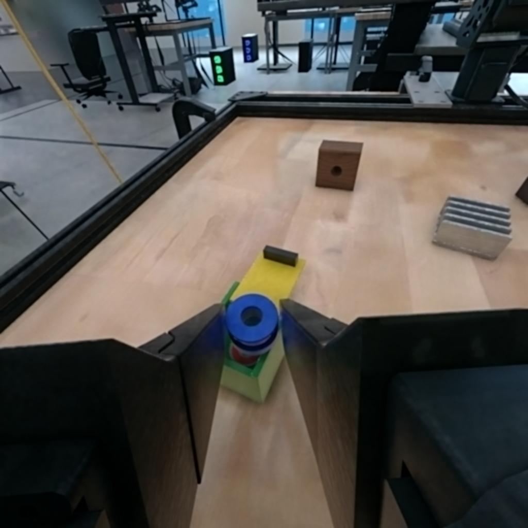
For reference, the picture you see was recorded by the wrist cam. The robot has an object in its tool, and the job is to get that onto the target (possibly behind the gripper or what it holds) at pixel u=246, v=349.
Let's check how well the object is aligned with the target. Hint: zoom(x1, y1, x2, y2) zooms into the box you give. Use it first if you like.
zoom(210, 280, 360, 430)
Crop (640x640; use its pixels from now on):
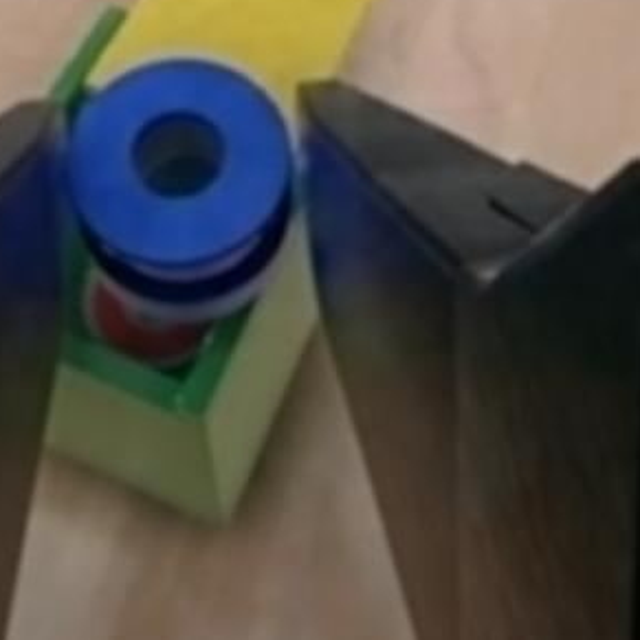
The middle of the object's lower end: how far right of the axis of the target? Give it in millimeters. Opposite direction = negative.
5
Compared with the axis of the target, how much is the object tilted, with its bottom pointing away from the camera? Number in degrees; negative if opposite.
7
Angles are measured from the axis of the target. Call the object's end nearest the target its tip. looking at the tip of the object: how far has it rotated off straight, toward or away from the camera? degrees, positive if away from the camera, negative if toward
+7°
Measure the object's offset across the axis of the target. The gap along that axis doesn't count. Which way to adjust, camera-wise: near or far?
Far.
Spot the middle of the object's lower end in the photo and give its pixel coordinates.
(188, 219)
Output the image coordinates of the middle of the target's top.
(158, 295)
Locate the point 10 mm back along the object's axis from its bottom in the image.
(181, 173)
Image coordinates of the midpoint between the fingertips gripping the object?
(182, 139)
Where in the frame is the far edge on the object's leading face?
(170, 129)
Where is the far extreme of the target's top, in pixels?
(146, 226)
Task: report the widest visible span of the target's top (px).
158 px
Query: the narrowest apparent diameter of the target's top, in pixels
144 px
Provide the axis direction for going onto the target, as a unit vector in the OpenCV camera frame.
[0.05, 0.70, 0.71]
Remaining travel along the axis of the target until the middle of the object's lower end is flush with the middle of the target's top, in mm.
31 mm
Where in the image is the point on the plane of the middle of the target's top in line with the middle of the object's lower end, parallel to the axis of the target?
(210, 356)
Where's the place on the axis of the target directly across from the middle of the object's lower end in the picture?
(127, 152)
